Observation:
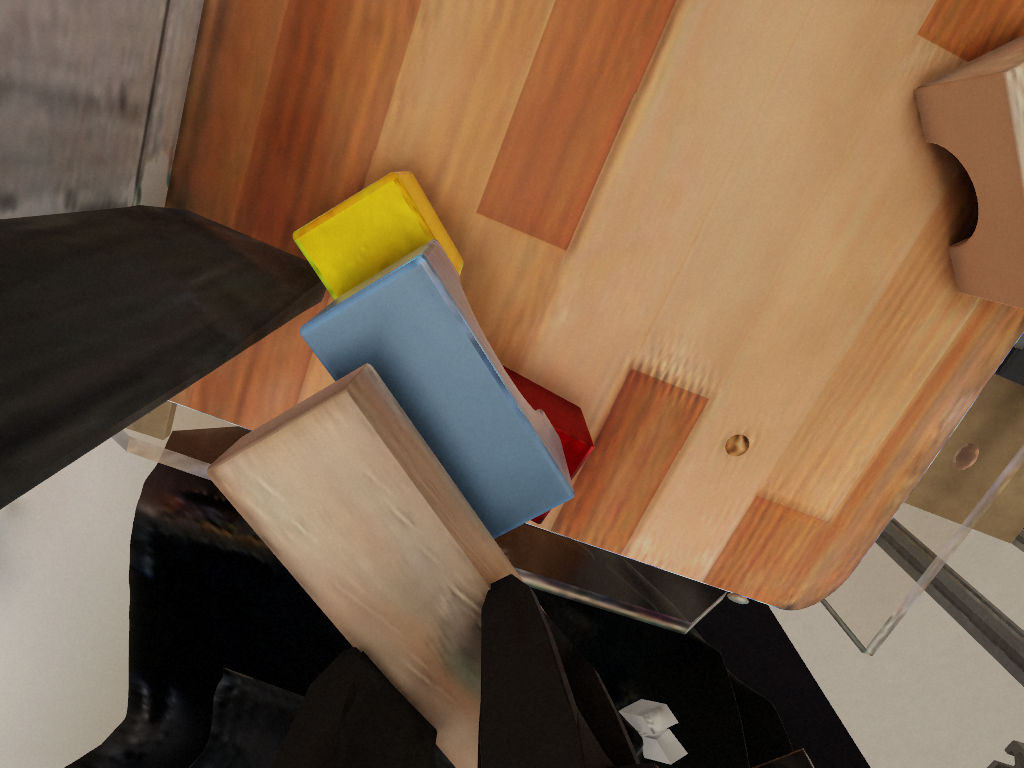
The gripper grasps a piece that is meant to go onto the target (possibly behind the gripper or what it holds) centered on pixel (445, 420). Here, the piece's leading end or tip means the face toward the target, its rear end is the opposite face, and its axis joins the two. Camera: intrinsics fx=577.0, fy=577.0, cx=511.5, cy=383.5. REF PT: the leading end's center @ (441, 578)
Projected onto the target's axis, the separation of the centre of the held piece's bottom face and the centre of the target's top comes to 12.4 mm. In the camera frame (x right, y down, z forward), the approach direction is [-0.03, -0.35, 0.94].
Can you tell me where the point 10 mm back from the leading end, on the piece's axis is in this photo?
(433, 613)
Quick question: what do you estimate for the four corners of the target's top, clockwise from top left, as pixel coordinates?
(293, 330), (422, 251), (578, 499), (463, 558)
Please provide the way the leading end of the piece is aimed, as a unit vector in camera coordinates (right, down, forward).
[0.03, -0.33, 0.94]
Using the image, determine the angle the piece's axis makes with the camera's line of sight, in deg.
39°
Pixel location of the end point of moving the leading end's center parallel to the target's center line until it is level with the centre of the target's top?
(446, 541)
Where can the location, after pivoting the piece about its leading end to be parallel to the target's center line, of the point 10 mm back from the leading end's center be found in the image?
(437, 613)
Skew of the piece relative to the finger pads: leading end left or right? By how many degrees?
Right, 1°
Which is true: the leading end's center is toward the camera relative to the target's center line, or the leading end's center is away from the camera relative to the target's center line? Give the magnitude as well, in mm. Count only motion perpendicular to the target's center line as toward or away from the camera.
Away, 29.2 mm
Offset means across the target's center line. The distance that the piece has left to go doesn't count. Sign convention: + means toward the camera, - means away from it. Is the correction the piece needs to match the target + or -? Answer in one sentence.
The correction is +.
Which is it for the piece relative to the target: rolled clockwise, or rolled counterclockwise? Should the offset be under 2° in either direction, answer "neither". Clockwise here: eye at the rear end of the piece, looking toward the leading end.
neither
